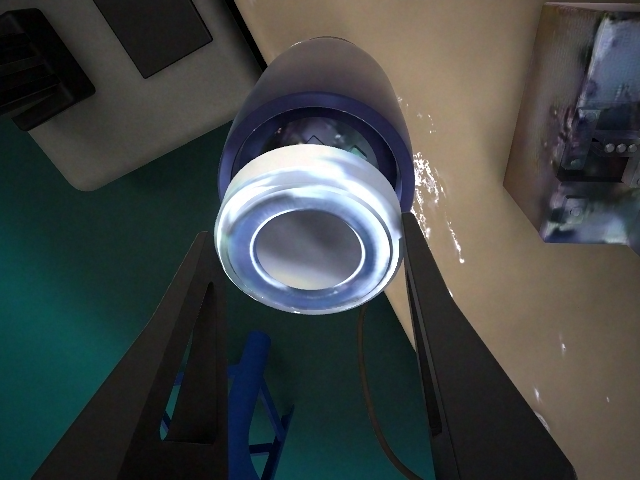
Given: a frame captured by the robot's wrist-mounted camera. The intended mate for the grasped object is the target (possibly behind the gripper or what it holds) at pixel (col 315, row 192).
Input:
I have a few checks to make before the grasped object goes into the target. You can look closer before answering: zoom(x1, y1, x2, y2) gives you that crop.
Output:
zoom(170, 70, 500, 400)
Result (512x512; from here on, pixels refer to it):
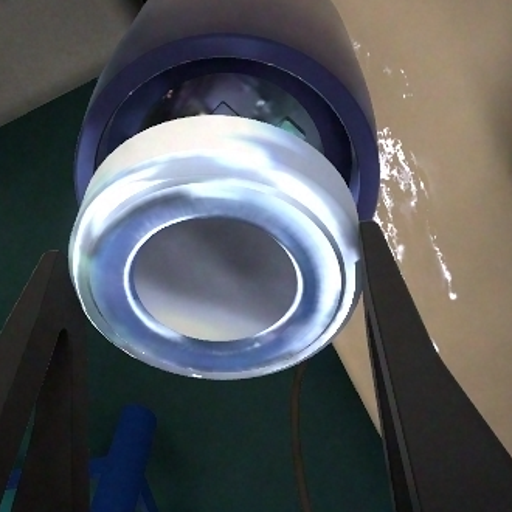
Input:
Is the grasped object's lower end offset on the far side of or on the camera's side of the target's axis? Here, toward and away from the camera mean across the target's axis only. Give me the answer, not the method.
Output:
far side
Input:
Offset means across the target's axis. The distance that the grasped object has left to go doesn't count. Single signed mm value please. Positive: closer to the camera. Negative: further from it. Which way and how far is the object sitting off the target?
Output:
-4
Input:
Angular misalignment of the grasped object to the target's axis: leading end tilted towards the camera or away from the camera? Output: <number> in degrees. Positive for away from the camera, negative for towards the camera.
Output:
-10
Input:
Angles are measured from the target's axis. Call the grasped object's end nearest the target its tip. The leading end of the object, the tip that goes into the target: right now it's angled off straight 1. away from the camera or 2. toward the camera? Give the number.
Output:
2
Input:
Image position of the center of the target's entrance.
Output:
(226,190)
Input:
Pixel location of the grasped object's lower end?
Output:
(219,240)
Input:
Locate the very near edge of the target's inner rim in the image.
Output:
(241,57)
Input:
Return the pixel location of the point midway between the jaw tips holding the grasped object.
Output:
(211,247)
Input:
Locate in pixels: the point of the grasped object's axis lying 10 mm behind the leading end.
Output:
(216,269)
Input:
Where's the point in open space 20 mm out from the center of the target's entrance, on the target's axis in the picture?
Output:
(221,229)
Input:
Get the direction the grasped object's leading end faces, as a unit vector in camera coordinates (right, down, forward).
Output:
[0.04, -0.64, 0.77]
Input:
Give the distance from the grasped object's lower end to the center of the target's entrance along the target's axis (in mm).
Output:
18
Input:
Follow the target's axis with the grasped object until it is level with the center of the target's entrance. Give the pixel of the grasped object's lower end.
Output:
(223,205)
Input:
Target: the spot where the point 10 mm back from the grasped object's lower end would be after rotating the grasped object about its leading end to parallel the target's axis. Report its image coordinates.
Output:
(216,263)
